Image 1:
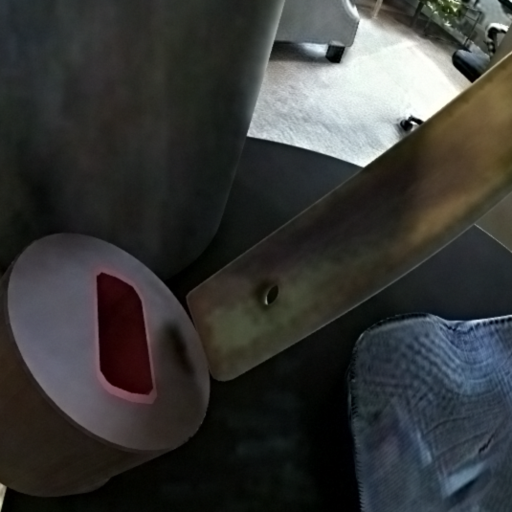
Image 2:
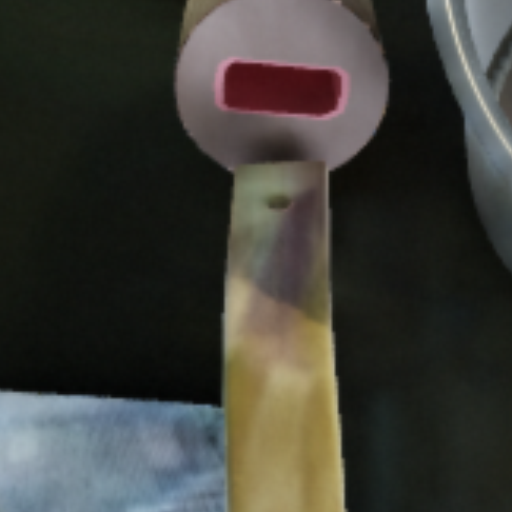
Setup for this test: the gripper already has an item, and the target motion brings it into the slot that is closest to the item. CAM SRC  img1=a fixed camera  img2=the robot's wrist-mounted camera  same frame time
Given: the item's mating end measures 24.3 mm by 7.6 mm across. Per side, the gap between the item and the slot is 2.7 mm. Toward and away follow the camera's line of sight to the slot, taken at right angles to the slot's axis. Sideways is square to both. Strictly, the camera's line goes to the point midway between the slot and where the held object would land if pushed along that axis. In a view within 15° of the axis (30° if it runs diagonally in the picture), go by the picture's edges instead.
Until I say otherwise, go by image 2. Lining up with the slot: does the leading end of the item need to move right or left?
Right
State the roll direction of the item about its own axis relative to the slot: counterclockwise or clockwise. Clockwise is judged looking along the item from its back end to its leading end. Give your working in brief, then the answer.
Across its leading end, its midline runs from (234, 173) to (327, 167)
Matched to the slot, that would run from (234, 166) to (327, 174)
So it's rolled about 10° counterclockwise
Final answer: Counterclockwise
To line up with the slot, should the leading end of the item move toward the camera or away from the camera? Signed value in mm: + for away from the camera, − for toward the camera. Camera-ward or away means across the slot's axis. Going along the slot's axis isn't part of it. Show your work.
Image 2: leading end at (281, 170), slot at (281, 89)
Image 1: leading end at (203, 338), slot at (123, 329)
Let g be the gap along the axis, d the offset away from image 2's camera, and s the offset to the right in image 2
s ≈ -0.8 mm
In image 2 it looks 20.4 mm out along the axis: 0.43 g + 0.9 d = 20.4
In image 1 it looks 13.1 mm out along the axis: 0.79 g + 0.46 d + 0.4 s = 13.1
Solving: g = 5.2 mm, d = 20.2 mm
Final answer: -20.2
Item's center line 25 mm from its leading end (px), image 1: (288, 279)
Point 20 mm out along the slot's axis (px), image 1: (189, 273)
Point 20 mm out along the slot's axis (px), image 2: (283, 126)
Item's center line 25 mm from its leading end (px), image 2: (282, 223)
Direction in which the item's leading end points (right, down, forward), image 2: [-0.03, -0.51, 0.86]
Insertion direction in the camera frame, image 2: [-0.04, -0.52, 0.86]
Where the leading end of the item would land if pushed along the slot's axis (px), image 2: (280, 160)
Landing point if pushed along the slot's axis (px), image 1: (188, 349)
